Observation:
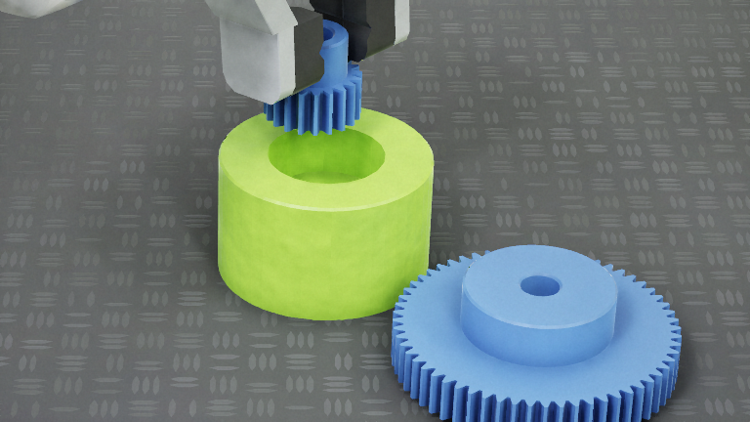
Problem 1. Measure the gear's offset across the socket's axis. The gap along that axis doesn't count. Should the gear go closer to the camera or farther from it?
Closer
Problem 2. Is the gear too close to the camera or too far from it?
Too far
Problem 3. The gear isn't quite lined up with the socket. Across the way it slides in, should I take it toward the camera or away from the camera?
toward
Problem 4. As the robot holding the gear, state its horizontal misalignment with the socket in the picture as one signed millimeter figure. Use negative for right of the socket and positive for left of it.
+3.5 mm
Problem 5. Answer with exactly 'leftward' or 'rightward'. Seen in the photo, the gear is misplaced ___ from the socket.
leftward
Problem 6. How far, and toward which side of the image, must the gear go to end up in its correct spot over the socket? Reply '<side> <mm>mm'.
right 3.5mm
